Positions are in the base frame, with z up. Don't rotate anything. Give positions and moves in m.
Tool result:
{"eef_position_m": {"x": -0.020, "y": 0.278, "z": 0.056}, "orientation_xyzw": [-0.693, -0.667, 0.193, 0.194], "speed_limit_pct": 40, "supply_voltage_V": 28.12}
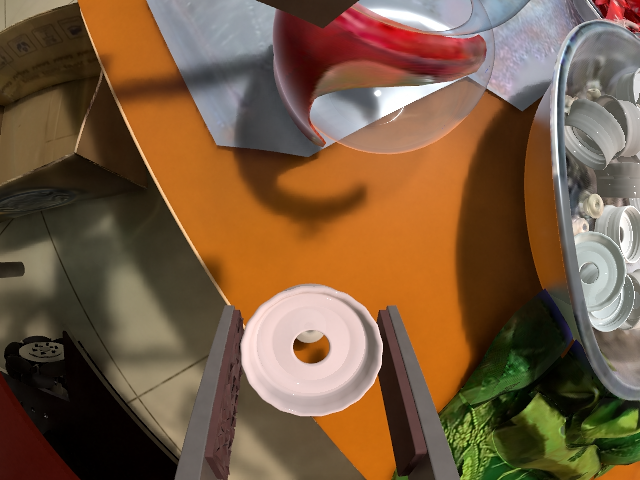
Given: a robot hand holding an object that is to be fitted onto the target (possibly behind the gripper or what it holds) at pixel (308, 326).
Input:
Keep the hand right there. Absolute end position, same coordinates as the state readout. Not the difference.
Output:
{"x": -0.020, "y": 0.278, "z": 0.056}
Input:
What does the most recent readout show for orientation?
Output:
[-0.693, -0.667, 0.193, 0.194]
